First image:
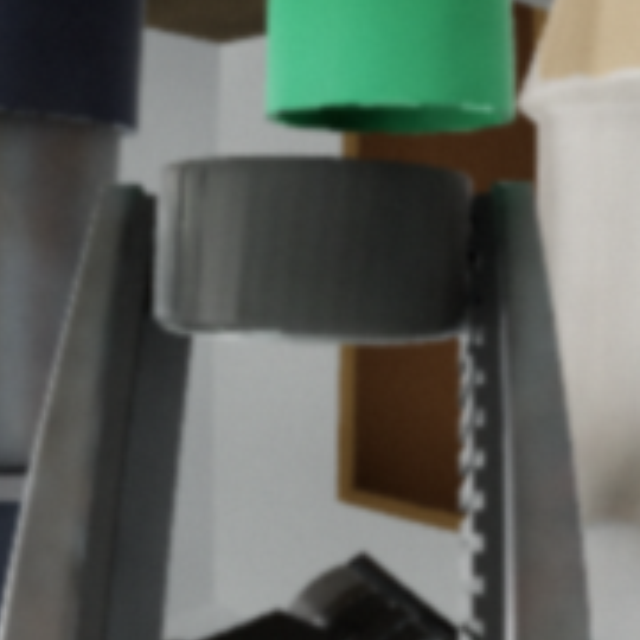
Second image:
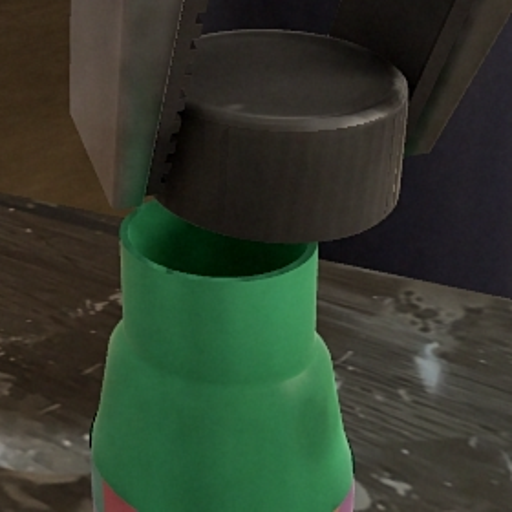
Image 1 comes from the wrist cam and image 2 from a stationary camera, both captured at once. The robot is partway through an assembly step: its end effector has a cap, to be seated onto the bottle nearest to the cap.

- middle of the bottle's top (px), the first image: (390, 120)
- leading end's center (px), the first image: (315, 179)
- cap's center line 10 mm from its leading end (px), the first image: (312, 267)
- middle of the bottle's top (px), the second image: (216, 232)
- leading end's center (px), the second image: (265, 178)
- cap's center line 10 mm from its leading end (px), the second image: (269, 117)
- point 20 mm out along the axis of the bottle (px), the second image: (215, 106)
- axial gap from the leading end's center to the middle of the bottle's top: 7 mm
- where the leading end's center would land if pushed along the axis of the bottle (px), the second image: (265, 218)
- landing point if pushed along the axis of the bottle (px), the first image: (316, 121)

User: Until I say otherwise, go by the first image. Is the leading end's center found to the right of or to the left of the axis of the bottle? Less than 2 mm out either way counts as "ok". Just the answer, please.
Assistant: left

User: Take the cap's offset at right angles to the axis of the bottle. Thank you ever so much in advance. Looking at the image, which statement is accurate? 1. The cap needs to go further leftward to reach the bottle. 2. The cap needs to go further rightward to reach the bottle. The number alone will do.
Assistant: 2

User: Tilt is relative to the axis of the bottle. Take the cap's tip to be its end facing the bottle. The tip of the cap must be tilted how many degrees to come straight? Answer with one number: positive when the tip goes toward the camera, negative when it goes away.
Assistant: +4°

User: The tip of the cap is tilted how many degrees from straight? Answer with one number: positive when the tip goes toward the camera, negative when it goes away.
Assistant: -4°

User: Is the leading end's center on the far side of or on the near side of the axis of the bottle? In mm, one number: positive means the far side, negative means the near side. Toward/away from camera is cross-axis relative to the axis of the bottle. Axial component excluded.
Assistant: 2

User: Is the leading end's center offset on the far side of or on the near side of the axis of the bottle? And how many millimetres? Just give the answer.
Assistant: 2 mm to the far side

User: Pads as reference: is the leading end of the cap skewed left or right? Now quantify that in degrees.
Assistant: 1° right

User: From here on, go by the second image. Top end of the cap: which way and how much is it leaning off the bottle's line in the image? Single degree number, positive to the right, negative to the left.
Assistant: 2°

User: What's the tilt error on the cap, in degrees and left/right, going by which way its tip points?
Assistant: 2° left
